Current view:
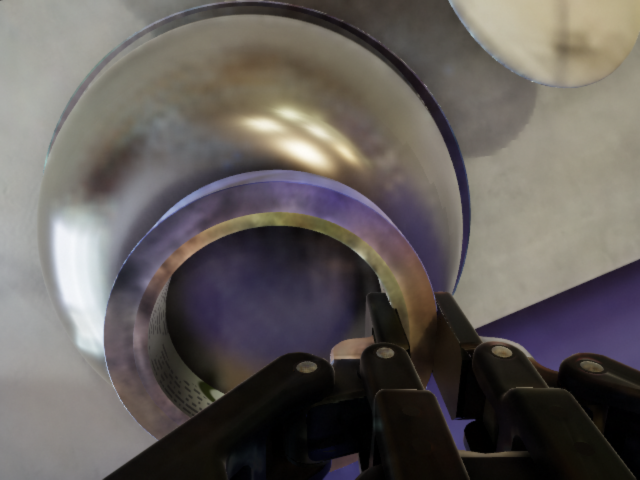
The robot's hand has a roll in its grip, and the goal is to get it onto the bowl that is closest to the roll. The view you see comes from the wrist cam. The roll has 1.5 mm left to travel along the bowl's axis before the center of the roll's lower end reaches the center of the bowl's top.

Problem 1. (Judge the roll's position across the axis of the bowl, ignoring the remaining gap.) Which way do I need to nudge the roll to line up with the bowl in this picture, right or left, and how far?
Left, 12.9 mm

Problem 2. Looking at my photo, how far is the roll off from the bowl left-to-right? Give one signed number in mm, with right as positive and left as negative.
+12.9 mm

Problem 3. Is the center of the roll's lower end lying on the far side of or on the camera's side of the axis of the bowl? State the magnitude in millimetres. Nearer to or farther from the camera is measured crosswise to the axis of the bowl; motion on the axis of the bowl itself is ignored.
Far side, 4.1 mm

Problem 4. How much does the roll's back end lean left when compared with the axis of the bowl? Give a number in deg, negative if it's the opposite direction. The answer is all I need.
+0.3

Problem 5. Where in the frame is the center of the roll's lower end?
[275, 312]

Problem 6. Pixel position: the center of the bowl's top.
[239, 292]

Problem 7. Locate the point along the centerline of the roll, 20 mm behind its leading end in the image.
[271, 340]

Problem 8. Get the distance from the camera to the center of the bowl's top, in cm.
17.8 cm

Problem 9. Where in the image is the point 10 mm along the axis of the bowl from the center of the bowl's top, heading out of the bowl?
[235, 303]

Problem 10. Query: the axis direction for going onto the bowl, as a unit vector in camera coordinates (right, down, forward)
[-0.03, -0.28, 0.96]
